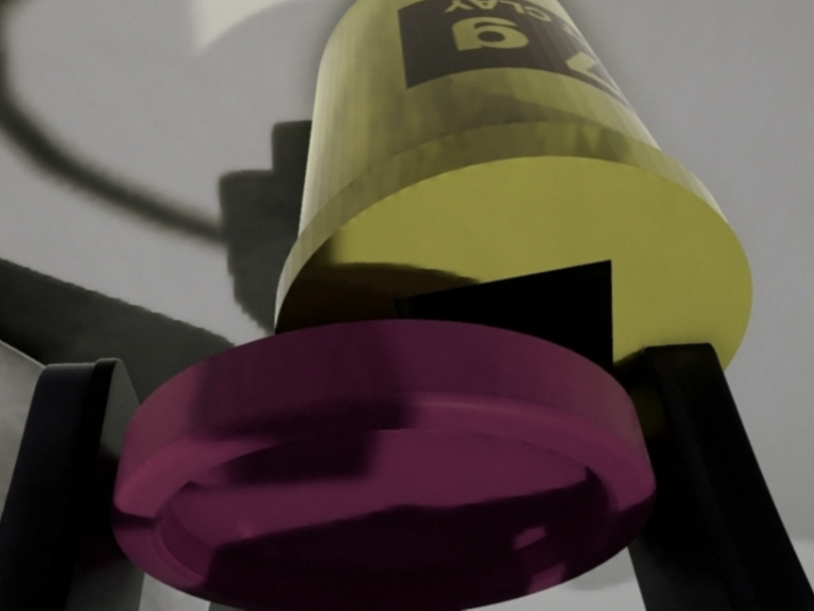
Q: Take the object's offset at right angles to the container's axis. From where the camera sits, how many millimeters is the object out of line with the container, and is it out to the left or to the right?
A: 14.1 mm, to the left

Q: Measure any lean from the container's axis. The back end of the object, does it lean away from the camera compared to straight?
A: Yes

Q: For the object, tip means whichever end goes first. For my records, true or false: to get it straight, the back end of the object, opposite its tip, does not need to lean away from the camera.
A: True

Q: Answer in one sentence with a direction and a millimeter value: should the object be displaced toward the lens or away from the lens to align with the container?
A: It should be displaced 9.1 mm toward the lens.
